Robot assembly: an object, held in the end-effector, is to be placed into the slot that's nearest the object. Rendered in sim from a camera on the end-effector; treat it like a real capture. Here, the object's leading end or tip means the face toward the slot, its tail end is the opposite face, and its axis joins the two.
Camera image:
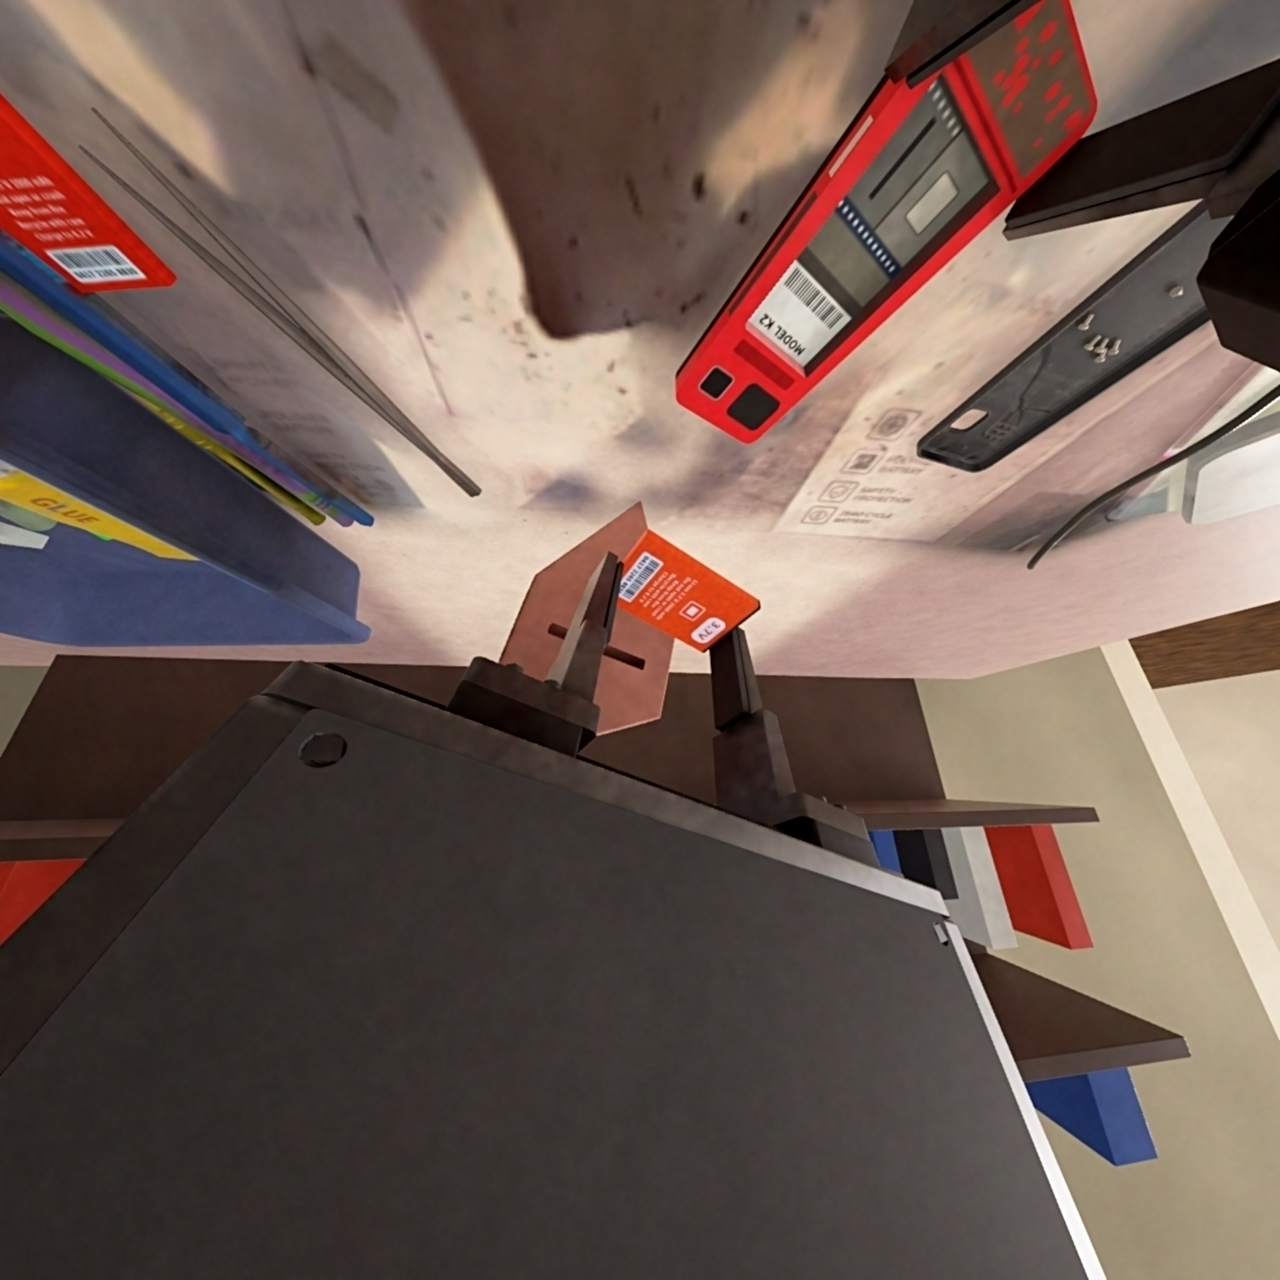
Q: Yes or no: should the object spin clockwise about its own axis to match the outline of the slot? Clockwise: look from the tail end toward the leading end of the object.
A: no
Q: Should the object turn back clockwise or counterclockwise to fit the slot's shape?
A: counterclockwise
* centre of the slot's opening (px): x=598, y=647
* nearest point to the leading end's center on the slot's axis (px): x=635, y=616
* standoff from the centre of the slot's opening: 42.0 mm
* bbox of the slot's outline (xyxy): [546, 621, 645, 670]
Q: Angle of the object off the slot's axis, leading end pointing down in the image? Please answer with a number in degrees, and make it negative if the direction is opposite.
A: 15
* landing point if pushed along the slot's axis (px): x=615, y=651
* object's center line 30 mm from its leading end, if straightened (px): x=695, y=592
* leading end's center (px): x=654, y=622
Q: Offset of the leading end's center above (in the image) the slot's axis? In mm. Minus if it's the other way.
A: -1.1
